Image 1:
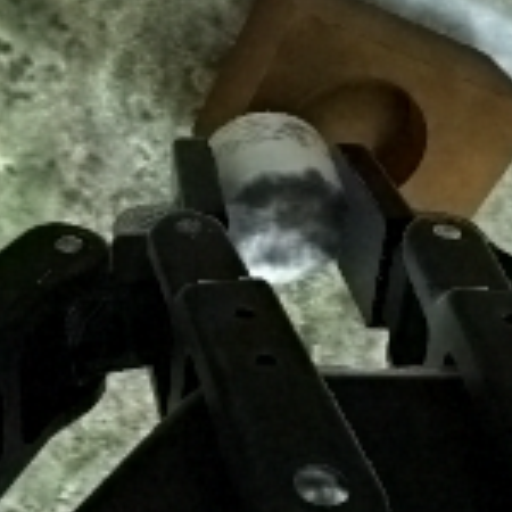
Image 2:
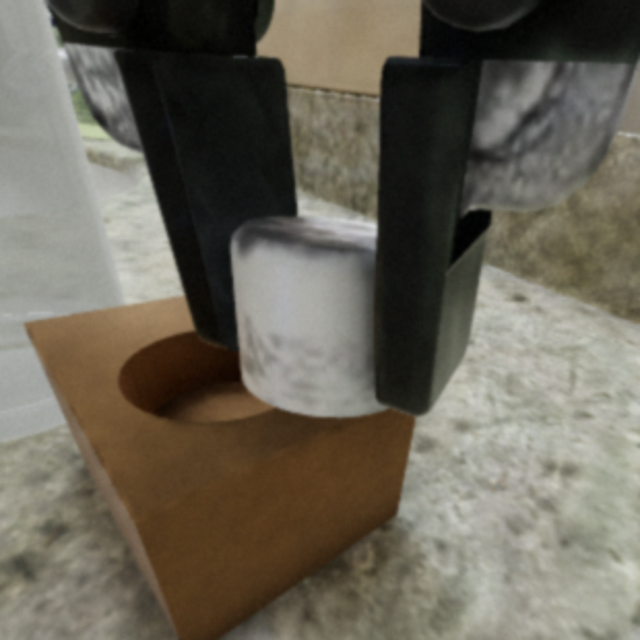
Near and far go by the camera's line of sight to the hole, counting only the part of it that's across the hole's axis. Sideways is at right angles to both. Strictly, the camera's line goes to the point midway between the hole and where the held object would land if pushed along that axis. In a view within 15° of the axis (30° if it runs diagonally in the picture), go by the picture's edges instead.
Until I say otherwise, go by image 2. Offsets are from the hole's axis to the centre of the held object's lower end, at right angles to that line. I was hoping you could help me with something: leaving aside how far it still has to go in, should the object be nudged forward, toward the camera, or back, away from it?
back

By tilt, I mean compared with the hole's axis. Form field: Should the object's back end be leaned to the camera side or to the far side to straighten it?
The back end should be leaned 5° to the camera side.

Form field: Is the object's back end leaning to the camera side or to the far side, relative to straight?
The back end leans 5° to the far side.

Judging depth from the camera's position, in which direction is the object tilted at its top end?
Away from the camera's position

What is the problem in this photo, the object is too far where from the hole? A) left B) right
B

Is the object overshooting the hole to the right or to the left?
right
